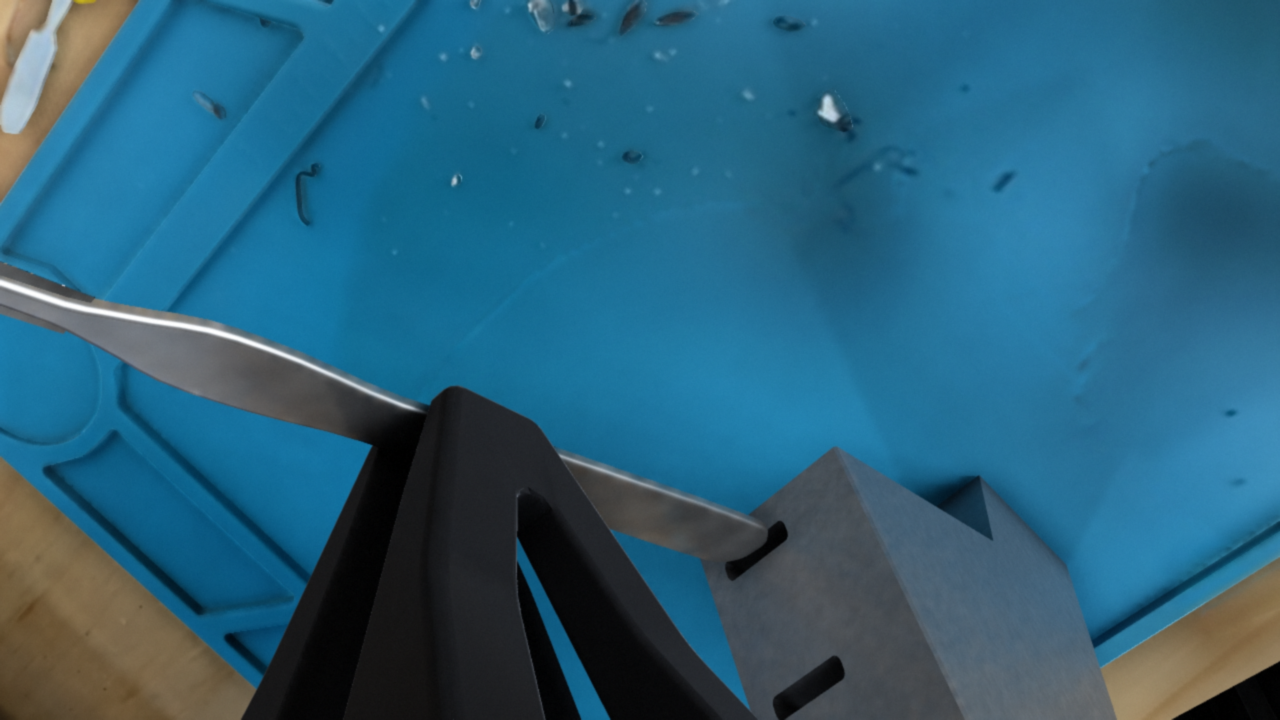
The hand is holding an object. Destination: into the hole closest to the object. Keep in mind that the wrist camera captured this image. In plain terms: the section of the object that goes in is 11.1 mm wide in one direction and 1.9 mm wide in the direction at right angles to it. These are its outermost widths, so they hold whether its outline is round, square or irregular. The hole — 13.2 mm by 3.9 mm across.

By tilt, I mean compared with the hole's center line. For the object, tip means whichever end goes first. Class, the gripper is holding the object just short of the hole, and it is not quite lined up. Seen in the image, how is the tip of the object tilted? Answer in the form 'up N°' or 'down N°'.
up 4°
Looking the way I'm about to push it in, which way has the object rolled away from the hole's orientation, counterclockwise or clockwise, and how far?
Clockwise, 3°.
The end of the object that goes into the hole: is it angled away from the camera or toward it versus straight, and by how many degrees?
Away from the camera, 9°
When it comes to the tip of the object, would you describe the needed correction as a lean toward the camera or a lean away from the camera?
Toward
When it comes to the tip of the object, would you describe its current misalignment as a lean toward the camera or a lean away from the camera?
Away
